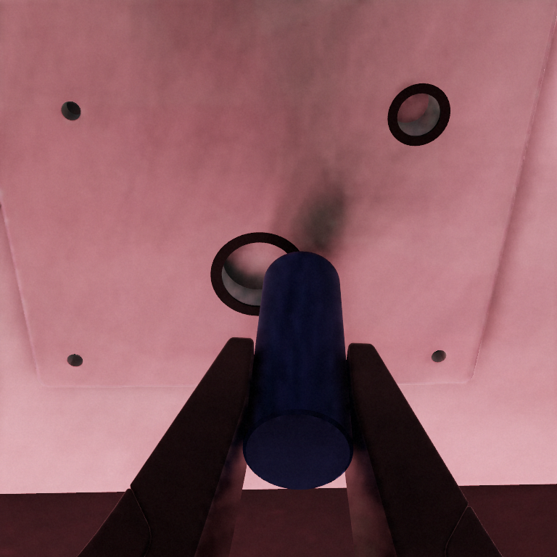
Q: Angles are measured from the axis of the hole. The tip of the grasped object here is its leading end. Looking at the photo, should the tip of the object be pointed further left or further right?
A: It should be pointed further left.
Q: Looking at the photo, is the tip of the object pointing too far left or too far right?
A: It's pointing too far right.
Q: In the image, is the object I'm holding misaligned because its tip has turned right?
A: Yes
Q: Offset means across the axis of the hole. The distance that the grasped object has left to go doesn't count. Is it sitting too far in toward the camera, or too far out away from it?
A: Too far in toward the camera
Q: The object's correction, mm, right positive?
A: -9.2 mm
